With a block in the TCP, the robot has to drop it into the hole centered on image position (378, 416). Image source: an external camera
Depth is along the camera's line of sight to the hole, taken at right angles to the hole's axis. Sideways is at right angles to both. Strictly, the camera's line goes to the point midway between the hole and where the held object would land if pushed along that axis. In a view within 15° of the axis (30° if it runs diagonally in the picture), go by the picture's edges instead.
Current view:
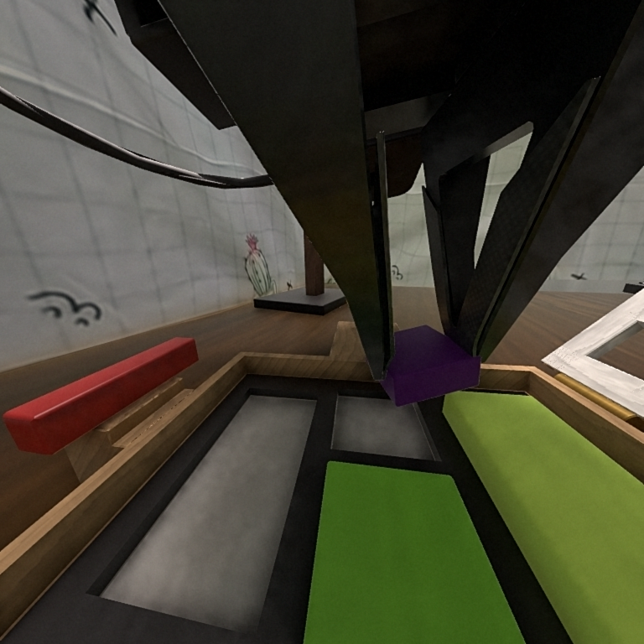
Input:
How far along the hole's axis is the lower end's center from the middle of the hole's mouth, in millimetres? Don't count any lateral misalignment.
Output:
11.7 mm
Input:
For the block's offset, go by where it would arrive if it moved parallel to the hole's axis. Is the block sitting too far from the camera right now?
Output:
Yes
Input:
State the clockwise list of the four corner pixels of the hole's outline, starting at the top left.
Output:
x=337, y=388, x=413, y=393, x=442, y=461, x=330, y=449
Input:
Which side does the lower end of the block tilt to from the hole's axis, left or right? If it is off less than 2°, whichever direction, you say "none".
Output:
right
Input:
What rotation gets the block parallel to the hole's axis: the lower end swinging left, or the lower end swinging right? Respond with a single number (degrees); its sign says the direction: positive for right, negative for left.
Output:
-7
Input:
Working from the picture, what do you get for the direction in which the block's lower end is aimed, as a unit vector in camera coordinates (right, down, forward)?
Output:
[0.18, 0.92, 0.35]
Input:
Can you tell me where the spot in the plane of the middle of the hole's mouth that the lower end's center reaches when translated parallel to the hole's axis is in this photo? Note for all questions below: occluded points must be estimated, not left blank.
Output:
x=411, y=400
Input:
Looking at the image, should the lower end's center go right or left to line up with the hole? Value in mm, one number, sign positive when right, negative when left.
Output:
-10.3
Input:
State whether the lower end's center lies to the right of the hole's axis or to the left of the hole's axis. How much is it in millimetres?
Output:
right, 10.3 mm
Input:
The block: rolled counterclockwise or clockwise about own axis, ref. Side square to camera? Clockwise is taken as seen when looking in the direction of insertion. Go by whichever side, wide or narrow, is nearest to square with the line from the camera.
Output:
counterclockwise
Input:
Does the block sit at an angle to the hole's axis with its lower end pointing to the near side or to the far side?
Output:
far side
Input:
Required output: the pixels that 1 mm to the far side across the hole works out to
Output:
2.0
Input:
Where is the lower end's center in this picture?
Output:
x=414, y=372
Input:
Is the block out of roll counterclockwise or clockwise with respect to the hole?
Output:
counterclockwise
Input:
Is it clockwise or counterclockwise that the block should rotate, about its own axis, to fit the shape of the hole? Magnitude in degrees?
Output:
clockwise, 16°
